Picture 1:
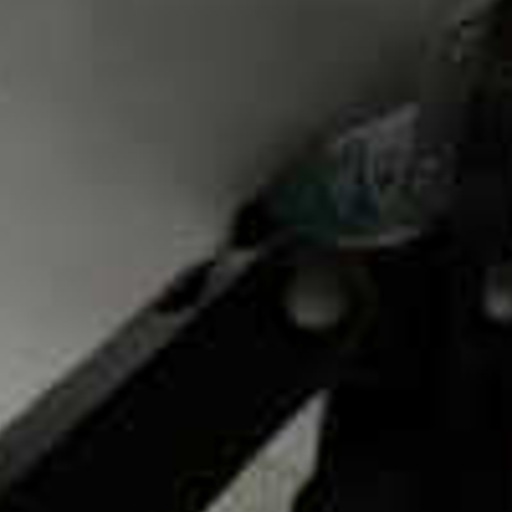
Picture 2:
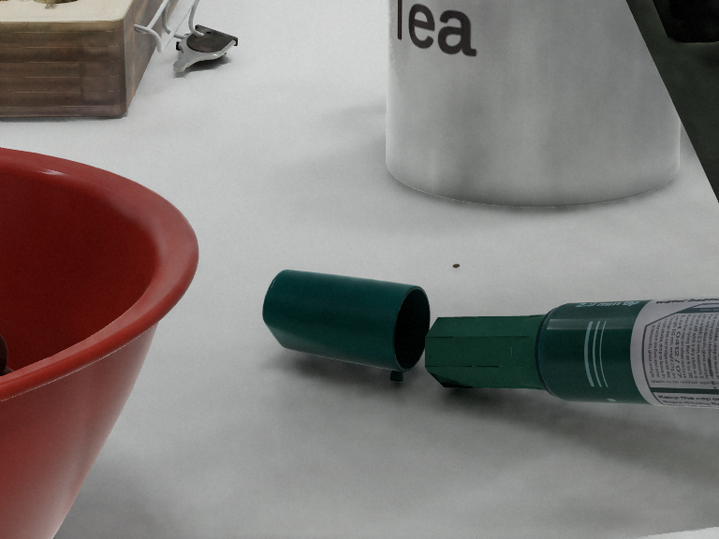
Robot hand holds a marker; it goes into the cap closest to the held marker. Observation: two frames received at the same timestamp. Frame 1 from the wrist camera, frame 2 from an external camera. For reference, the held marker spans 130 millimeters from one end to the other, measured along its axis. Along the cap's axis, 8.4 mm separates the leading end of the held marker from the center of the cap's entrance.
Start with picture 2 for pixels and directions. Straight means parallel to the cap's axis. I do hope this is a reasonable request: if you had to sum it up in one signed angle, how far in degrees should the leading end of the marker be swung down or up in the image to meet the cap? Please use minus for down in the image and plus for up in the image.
+8°

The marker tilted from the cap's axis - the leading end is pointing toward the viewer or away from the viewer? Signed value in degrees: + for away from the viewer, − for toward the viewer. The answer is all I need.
14

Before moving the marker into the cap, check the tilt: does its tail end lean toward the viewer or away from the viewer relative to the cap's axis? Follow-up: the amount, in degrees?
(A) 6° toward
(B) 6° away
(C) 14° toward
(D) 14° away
C

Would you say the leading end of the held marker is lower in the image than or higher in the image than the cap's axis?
lower

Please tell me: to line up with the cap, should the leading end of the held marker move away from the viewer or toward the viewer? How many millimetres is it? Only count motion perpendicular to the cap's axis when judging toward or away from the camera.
toward, 1 mm
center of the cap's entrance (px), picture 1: (275, 237)
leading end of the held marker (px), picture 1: (295, 208)
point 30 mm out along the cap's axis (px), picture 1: (323, 178)
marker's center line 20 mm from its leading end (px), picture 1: (339, 196)
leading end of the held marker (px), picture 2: (446, 352)
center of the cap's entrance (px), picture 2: (411, 329)
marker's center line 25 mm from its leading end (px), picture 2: (546, 352)
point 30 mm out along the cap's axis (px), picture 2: (544, 351)
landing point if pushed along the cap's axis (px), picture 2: (409, 346)
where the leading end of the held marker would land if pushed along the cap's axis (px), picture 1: (283, 223)
